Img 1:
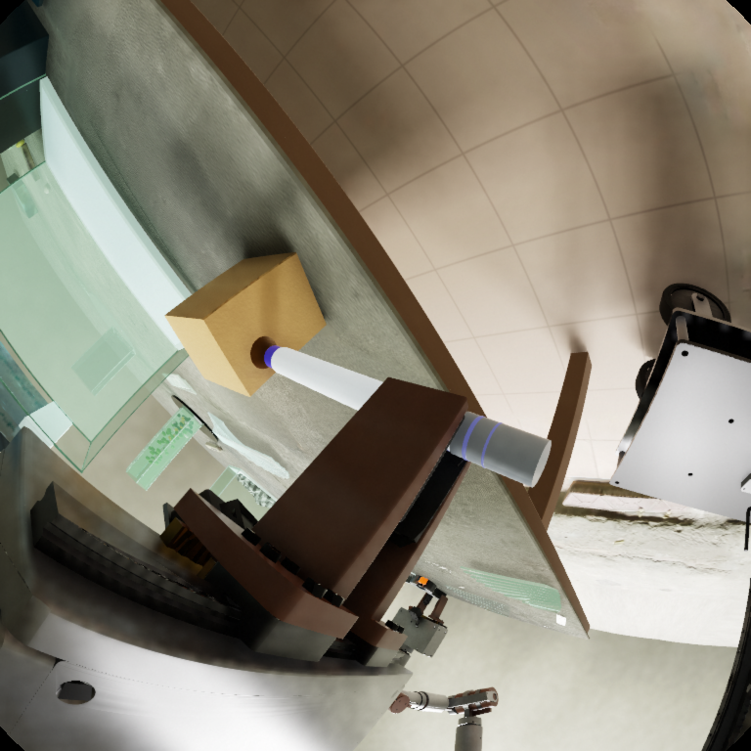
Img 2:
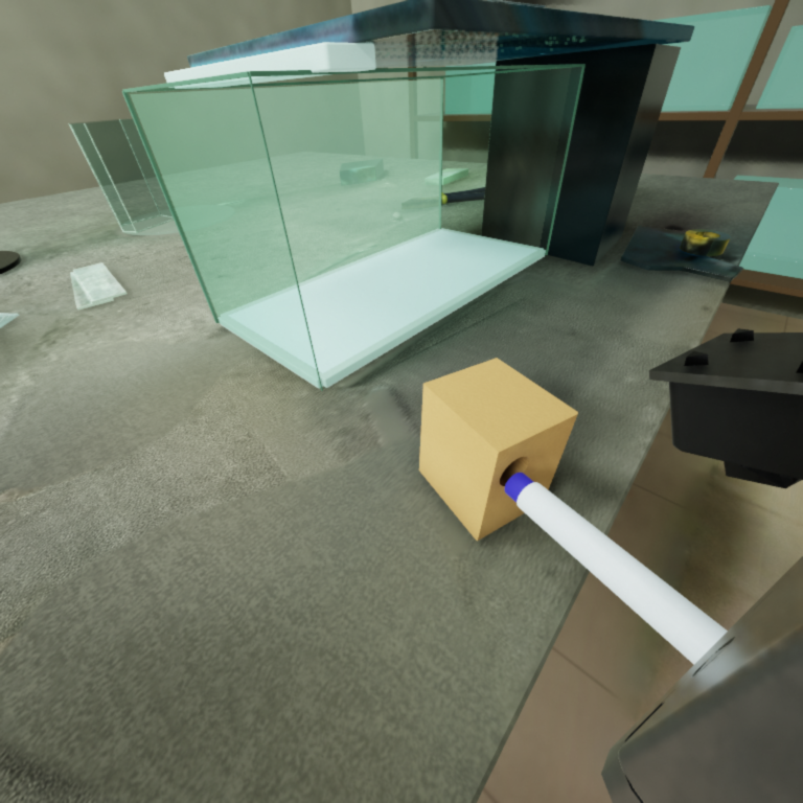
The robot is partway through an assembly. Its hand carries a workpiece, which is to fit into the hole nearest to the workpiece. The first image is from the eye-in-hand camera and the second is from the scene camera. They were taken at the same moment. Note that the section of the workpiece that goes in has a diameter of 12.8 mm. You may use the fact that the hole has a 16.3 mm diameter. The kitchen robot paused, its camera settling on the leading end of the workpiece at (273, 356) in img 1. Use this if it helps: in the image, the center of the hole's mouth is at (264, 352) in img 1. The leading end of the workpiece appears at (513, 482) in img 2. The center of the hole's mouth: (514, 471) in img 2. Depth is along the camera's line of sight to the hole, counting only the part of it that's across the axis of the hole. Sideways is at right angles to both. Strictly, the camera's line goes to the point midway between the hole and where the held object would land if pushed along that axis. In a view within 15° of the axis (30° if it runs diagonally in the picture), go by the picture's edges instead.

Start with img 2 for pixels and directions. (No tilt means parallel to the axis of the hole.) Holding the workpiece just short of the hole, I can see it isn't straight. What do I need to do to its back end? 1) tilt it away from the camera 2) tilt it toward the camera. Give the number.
1

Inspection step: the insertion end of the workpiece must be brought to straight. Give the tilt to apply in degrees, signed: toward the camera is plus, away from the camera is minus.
6°

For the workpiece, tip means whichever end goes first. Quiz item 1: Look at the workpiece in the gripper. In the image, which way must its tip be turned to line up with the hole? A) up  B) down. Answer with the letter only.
A

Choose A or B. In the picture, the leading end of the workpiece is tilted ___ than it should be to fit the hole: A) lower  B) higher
A

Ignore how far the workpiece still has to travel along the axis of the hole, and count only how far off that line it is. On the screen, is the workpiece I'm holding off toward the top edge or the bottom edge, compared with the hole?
bottom

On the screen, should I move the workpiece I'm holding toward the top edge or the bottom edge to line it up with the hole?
top

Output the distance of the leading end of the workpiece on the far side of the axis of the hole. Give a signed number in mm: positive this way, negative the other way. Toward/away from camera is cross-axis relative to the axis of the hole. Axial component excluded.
-0.6

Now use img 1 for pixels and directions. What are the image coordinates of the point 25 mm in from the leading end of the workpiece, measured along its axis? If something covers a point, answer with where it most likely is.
(303, 368)

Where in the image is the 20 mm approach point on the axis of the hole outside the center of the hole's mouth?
(289, 358)

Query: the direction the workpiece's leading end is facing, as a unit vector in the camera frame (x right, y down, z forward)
[-0.73, -0.25, 0.63]

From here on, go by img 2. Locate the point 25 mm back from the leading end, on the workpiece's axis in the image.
(562, 523)

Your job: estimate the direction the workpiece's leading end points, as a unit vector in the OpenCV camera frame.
[-0.49, -0.45, 0.75]

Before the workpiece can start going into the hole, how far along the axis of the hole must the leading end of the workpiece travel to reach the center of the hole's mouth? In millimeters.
3.5 mm

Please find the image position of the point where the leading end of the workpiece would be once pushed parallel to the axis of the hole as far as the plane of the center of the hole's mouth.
(508, 477)

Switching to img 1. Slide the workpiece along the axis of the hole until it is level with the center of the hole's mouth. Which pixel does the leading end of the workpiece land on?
(269, 355)
